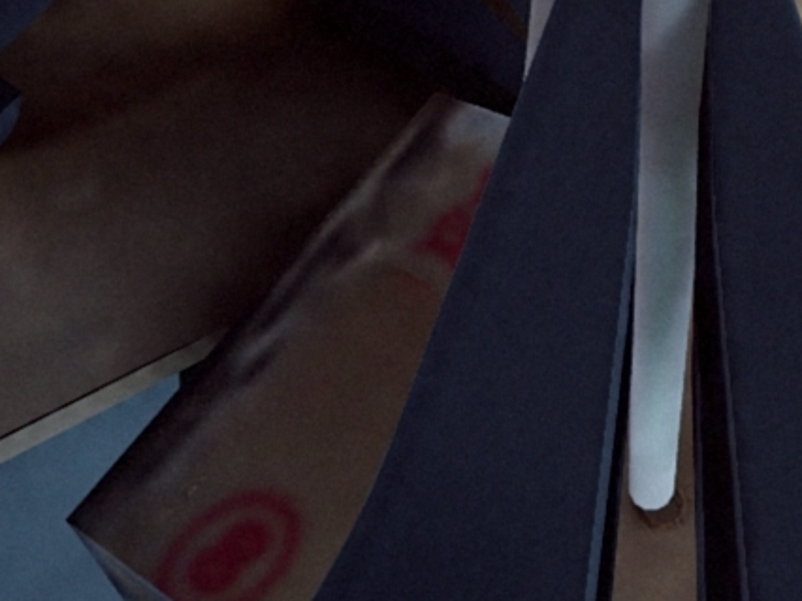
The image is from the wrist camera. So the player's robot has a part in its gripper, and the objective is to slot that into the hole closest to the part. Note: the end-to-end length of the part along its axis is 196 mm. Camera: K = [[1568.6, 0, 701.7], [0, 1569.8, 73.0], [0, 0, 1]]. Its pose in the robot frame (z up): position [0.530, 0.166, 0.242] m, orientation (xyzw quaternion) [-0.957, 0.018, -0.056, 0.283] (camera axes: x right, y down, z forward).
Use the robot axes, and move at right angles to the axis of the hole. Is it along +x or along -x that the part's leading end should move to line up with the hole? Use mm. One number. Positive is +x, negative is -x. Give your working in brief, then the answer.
Move right ≈ 1.5 mm, along [0.96, -0.27, 0.00]
Move to the far side ≈ 0.4 mm, along [0.27, 0.96, 0.00]
x: 1.5 × 0.96 + 0.4 × 0.27 = 1.5 mm
So: 1.5
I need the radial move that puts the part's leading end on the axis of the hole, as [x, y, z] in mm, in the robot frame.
[1.6, -0.1, 0.0]
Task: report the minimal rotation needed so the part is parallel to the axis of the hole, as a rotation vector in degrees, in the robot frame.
[-4, 3, 0]
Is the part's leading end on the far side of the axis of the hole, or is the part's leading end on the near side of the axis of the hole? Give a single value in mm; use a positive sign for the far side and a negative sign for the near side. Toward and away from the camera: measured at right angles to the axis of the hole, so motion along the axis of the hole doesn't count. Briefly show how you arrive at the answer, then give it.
Bottom at (651, 489), hole at (662, 503)
Gap along the axis ≈ 4.9 mm
Pushed straight in, it lands at (648, 503)
Its miss has a component of 3.2 px to the near side
Scale that way ≈ 8.98 px/mm
Offset = 3.2 / 8.98 = 0.4 mm
So: -0.4
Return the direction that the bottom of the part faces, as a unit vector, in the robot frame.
[0.06, 0.06, -1.00]
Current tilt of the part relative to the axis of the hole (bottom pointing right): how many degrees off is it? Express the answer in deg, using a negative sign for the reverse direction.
2
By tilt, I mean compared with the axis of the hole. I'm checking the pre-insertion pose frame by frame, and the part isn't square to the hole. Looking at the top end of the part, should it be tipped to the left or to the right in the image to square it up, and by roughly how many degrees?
To the right, about 2°
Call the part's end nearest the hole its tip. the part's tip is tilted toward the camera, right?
no
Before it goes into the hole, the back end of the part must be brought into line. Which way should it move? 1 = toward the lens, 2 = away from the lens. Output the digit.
2
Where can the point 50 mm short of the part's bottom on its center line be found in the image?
(659, 326)
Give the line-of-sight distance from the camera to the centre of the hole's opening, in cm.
17.9 cm
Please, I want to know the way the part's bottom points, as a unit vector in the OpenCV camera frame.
[-0.04, 0.49, 0.87]
